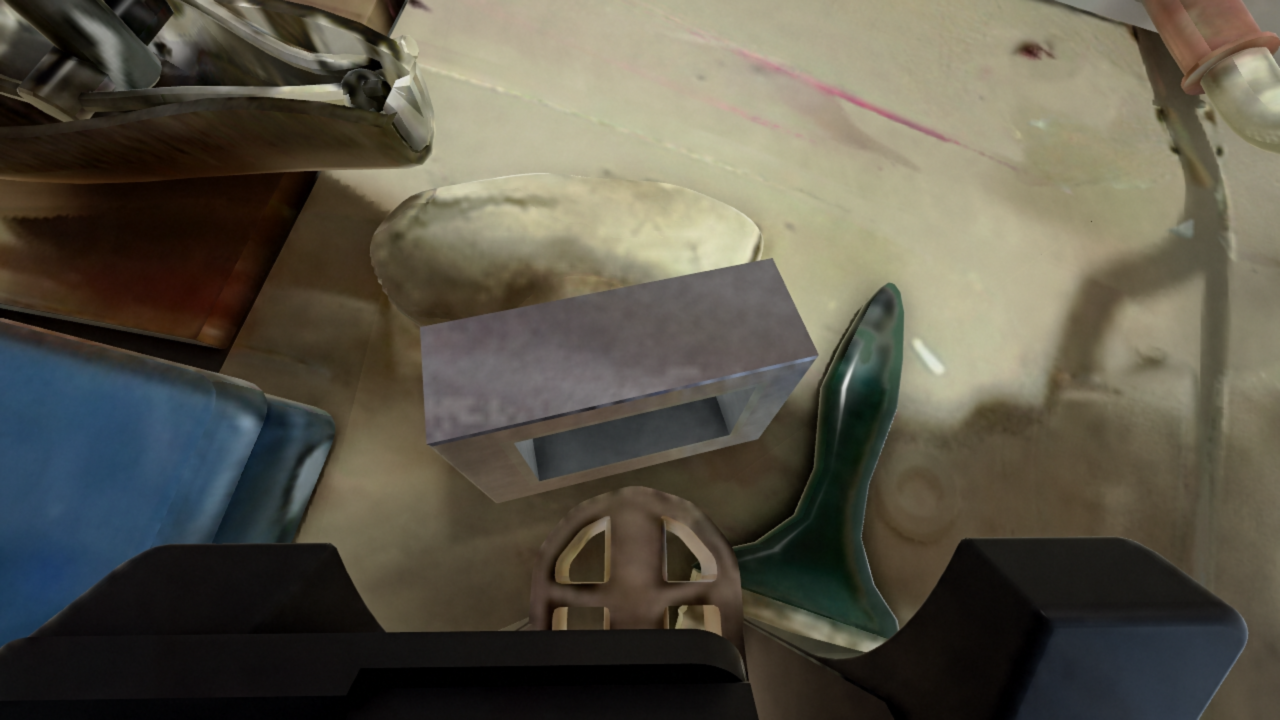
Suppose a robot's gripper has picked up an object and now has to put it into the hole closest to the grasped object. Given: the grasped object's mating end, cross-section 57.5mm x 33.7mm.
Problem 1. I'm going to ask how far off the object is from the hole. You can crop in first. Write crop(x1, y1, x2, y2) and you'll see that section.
crop(480, 280, 890, 690)
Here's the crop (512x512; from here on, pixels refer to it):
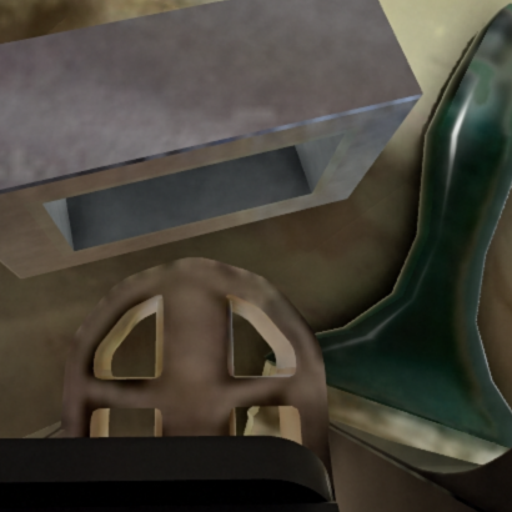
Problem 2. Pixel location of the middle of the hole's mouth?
[197, 197]
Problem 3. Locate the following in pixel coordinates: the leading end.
[193, 268]
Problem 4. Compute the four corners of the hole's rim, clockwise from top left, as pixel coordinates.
[42, 203], [344, 133], [311, 193], [74, 251]
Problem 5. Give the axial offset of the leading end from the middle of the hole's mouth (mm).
7.5 mm
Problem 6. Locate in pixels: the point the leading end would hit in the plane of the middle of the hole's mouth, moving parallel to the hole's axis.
[186, 241]
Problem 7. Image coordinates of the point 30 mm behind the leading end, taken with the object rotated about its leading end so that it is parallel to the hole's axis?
[223, 389]
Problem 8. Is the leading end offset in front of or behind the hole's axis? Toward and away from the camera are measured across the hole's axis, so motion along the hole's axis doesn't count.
behind
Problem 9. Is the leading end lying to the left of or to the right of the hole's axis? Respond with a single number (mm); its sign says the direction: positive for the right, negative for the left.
-5.0
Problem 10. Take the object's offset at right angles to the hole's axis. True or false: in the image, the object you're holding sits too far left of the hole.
True
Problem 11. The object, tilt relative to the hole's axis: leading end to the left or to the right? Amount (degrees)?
right, 14 degrees
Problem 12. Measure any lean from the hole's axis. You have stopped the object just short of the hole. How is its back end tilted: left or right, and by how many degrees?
Left, 14°
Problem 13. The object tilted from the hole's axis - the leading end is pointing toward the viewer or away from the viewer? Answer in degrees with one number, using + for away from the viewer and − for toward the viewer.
-3
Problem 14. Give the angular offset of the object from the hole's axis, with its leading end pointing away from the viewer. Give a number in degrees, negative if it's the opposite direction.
-3
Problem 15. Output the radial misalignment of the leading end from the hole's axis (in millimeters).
34.7 mm
